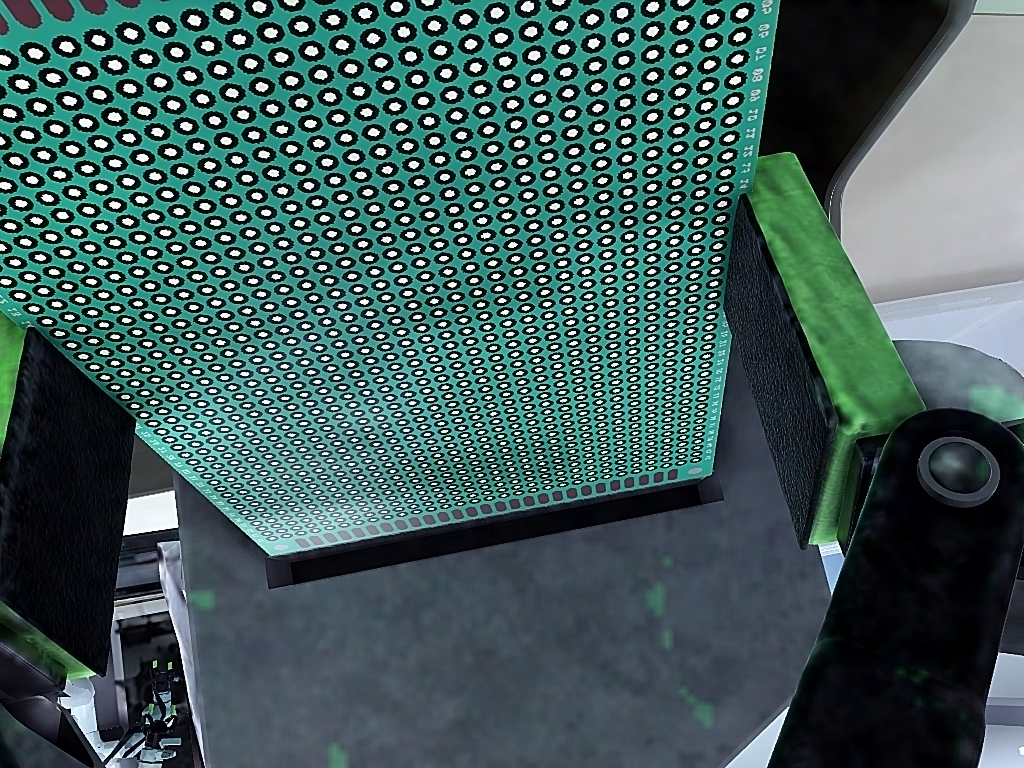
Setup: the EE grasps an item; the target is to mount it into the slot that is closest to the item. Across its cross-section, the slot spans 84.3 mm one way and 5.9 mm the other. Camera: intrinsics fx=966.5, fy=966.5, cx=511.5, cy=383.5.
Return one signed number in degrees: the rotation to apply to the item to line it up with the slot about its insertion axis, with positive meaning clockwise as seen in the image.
-2

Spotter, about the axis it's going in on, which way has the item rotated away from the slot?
Clockwise

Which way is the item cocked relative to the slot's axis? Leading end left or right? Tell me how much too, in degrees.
right, 7°

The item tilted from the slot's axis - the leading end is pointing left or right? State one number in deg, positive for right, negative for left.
+7

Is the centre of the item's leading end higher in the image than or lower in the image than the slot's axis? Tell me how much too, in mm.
higher, 3 mm

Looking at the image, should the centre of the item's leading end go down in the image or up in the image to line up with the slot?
down

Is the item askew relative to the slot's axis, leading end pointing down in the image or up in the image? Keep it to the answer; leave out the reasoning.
down

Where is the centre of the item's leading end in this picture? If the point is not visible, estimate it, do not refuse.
[488, 512]

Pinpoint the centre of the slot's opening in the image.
[495, 528]

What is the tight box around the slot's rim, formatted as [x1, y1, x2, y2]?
[264, 469, 724, 589]

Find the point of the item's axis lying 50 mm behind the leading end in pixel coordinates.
[433, 379]

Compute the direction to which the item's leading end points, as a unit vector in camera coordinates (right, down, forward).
[0.12, 0.47, 0.87]

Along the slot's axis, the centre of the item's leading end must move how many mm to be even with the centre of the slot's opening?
Unclear from nearly end-on: probably 0 to 13 mm. A look from the side would help.

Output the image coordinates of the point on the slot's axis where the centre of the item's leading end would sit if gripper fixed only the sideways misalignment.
[494, 526]

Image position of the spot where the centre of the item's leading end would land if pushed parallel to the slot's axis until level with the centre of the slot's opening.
[489, 514]
